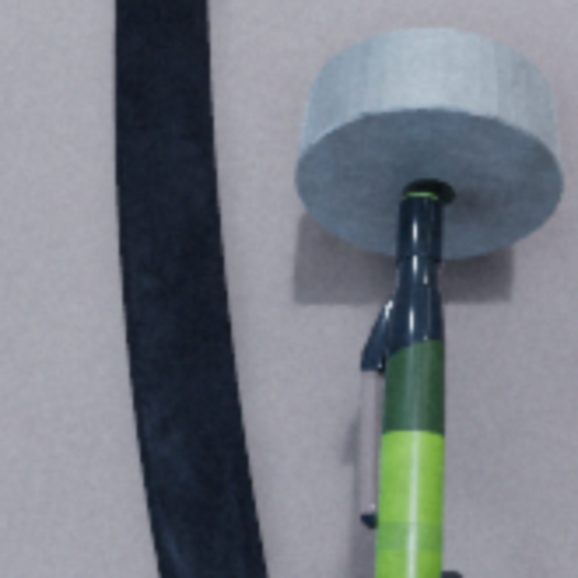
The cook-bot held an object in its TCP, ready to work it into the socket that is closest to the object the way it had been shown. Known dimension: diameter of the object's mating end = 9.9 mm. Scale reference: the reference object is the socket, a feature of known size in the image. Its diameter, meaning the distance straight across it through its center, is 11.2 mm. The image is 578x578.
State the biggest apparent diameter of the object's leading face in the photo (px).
38
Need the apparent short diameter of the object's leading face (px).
20
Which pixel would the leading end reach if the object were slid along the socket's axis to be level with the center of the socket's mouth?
(421, 199)
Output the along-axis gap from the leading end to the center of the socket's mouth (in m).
0.0001
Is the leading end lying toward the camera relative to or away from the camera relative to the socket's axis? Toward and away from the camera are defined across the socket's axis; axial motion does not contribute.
away
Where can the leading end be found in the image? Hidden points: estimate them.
(421, 199)
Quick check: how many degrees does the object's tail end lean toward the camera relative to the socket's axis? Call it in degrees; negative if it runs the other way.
-1
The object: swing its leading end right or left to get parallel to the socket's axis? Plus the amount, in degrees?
0°
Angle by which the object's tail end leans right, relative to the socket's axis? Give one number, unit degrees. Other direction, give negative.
0
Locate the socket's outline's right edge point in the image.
(455, 195)
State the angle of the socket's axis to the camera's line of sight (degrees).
56
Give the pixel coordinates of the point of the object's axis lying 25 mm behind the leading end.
(417, 306)
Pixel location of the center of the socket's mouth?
(428, 194)
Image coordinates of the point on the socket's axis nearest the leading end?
(428, 194)
